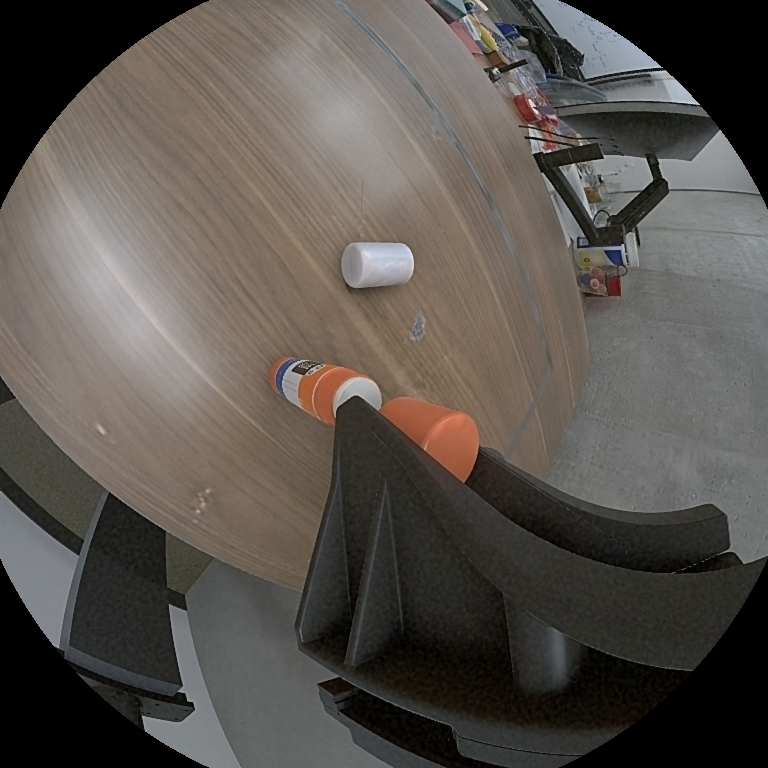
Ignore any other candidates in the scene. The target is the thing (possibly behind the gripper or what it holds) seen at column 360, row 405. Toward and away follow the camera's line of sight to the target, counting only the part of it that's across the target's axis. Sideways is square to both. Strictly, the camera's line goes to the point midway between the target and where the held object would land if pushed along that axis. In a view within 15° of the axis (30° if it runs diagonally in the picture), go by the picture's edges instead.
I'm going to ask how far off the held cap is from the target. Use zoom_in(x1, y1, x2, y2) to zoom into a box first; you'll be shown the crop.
zoom_in(310, 340, 490, 520)
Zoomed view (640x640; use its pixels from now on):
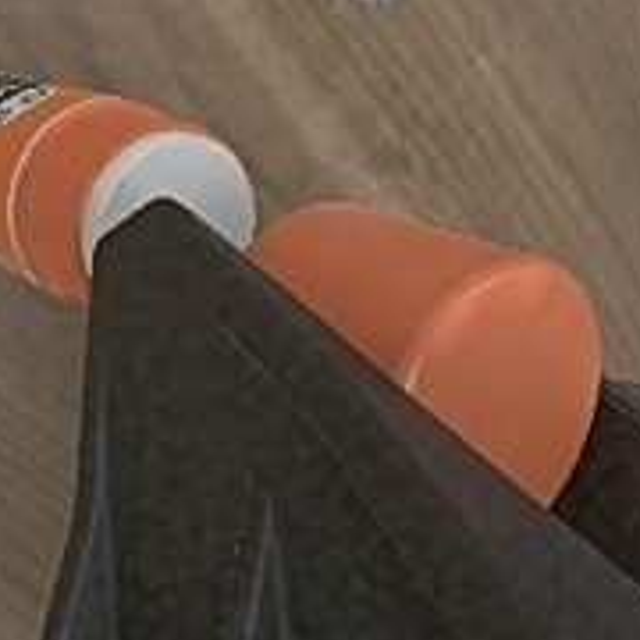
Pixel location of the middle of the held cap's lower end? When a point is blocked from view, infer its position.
x=316, y=341
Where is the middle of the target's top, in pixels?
x=179, y=231
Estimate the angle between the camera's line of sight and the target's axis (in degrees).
35
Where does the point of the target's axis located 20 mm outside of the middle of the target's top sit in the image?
x=287, y=272
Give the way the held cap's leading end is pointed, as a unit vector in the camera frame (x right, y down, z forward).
[-0.59, -0.15, 0.79]
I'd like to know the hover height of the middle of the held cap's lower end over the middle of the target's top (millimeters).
26.1
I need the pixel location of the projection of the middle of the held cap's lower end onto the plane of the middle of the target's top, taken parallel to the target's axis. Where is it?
x=171, y=277
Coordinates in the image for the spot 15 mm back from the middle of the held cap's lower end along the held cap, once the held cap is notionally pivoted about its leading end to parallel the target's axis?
x=427, y=389
